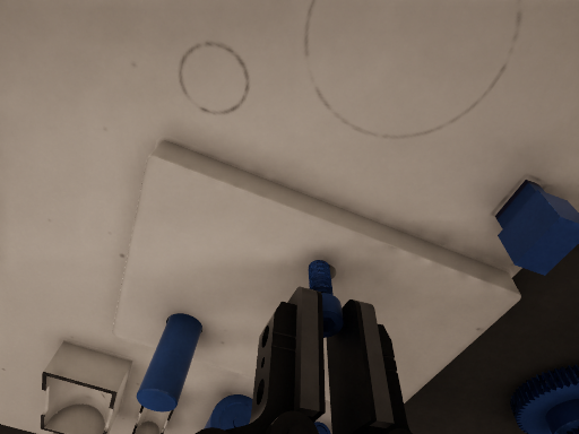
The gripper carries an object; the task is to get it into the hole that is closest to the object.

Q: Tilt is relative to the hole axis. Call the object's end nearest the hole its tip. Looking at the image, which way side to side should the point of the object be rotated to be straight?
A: Right

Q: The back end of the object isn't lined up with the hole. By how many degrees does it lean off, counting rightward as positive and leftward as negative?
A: +5°

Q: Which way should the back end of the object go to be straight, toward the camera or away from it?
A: Away from the camera, by 3°.

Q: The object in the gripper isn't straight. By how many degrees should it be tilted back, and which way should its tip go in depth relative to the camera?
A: 3°, tip toward the camera

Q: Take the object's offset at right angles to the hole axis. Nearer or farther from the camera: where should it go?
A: farther

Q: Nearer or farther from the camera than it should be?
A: nearer

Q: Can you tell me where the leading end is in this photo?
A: (318, 267)

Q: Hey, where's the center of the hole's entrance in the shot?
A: (324, 272)

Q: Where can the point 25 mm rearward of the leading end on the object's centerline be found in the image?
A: (323, 315)

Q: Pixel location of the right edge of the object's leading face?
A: (329, 266)

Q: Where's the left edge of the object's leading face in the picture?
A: (307, 267)

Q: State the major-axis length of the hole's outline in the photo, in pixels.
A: 23 px

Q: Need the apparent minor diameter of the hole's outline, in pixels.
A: 17 px

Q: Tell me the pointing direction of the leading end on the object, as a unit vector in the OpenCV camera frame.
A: [0.00, -0.53, 0.85]

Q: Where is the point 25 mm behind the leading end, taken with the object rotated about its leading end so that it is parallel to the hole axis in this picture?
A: (317, 318)

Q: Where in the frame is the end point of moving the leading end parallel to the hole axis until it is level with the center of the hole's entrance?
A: (318, 261)
